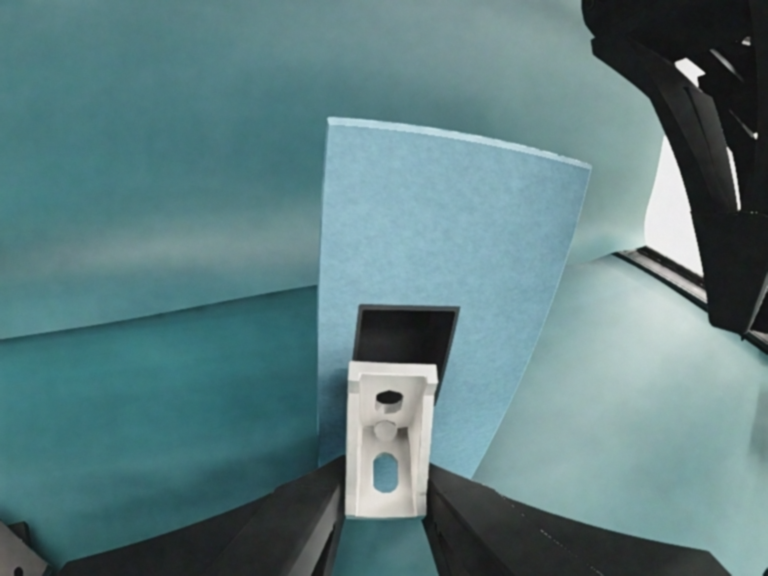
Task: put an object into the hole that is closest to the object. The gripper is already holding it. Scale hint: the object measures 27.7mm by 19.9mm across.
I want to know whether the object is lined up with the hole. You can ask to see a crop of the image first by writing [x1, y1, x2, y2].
[280, 220, 580, 520]
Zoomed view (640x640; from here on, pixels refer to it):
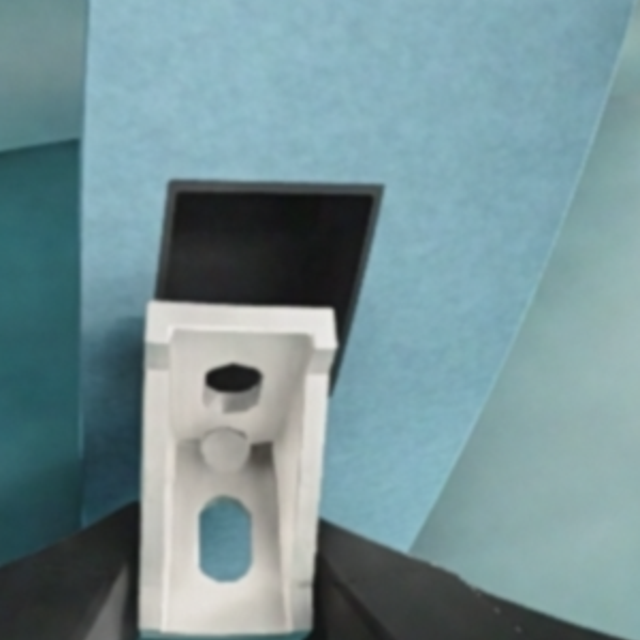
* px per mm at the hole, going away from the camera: 6.3
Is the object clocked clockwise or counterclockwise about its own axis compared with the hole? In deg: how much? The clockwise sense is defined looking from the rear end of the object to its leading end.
counterclockwise, 3.7°
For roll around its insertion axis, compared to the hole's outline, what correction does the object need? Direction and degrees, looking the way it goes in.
Clockwise 3.7°
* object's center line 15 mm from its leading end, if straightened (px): [252, 481]
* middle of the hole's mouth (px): [258, 305]
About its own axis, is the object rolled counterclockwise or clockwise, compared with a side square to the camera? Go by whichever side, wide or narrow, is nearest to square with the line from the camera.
clockwise
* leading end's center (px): [230, 377]
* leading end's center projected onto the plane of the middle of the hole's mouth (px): [222, 339]
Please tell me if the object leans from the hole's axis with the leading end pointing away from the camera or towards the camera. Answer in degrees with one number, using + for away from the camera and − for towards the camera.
-10.6
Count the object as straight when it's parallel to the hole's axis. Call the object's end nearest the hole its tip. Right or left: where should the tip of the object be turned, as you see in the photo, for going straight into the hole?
left
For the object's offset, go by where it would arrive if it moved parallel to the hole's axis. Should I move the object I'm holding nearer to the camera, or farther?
I should move it nearer.
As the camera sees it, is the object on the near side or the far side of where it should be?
the far side
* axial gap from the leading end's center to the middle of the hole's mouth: 6.4 mm
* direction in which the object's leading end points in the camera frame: [0.00, -0.65, 0.76]
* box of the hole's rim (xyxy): [152, 190, 380, 396]
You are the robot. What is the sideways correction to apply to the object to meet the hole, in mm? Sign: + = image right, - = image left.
+5.1 mm
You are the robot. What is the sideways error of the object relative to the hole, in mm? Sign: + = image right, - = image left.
-5.1 mm
